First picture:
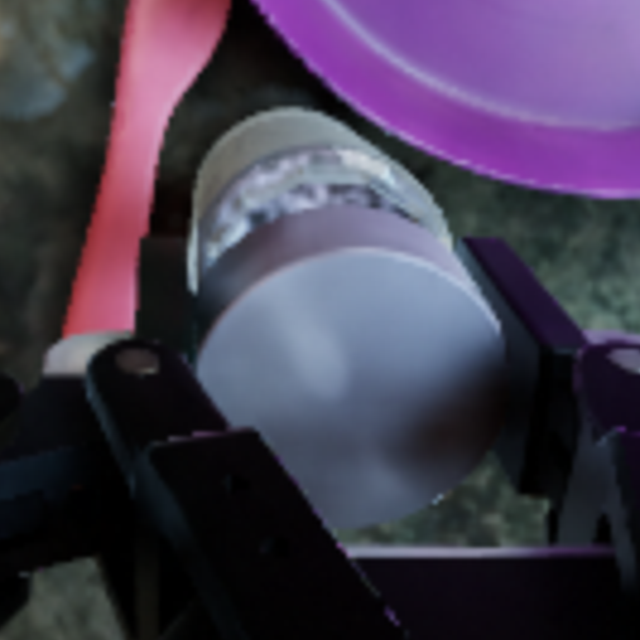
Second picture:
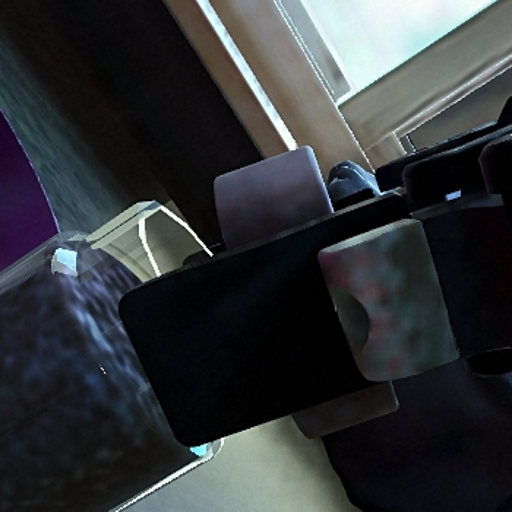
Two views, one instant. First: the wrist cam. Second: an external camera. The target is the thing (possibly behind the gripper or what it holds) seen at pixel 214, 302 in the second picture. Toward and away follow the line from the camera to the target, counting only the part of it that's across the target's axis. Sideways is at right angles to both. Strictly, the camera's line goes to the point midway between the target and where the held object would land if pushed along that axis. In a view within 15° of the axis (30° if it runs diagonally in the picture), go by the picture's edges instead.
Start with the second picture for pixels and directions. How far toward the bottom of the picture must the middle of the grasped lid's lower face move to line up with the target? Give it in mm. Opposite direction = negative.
-5.4
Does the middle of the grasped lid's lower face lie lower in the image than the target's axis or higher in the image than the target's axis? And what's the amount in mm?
5.4 mm lower
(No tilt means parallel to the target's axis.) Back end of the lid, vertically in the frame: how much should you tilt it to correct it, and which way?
13°, up
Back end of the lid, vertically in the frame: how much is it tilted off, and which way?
13°, down
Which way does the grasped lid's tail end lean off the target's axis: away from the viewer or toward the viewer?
away
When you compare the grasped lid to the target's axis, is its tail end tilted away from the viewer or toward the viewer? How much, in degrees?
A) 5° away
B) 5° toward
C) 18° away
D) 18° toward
A
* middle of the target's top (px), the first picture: [327, 295]
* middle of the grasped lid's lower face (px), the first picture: [329, 343]
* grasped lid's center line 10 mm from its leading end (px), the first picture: [341, 379]
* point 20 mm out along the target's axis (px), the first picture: [343, 332]
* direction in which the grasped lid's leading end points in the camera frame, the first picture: [0.01, -0.40, 0.92]
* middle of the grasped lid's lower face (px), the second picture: [266, 311]
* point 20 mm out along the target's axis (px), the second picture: [321, 235]
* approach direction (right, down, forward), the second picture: [-0.85, 0.49, 0.19]
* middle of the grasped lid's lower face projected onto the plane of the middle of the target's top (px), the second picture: [233, 332]
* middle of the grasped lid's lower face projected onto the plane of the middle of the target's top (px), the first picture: [324, 331]
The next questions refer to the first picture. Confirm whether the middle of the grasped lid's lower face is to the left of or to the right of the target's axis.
left
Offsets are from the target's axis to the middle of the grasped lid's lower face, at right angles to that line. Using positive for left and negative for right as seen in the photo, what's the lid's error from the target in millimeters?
+2.3 mm
